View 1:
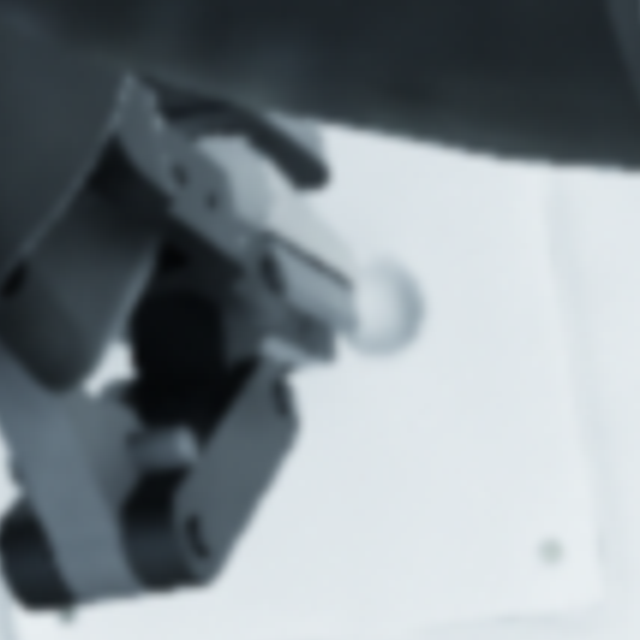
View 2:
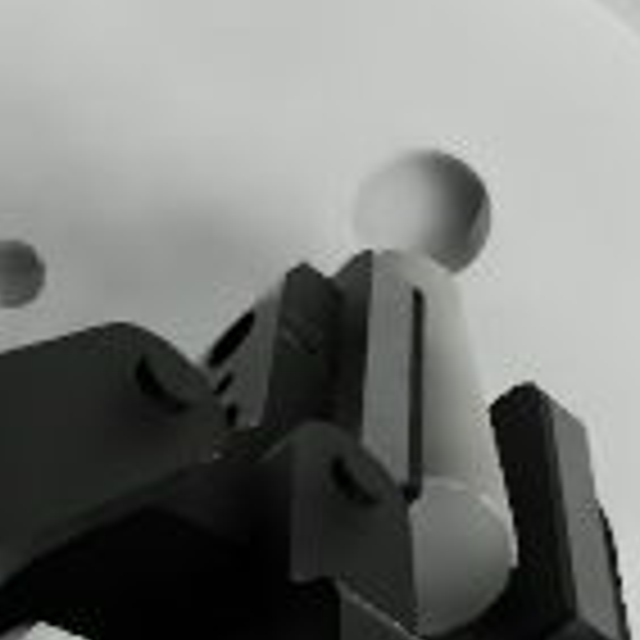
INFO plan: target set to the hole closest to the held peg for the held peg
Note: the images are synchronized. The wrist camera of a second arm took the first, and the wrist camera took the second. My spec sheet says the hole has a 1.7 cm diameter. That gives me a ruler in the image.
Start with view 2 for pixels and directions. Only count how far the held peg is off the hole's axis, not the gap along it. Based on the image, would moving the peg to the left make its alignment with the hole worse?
Yes
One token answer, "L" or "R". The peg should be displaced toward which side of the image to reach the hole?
R
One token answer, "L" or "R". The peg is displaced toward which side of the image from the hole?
L
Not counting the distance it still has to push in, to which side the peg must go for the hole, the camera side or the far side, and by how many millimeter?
To the camera side, 2.8 mm.
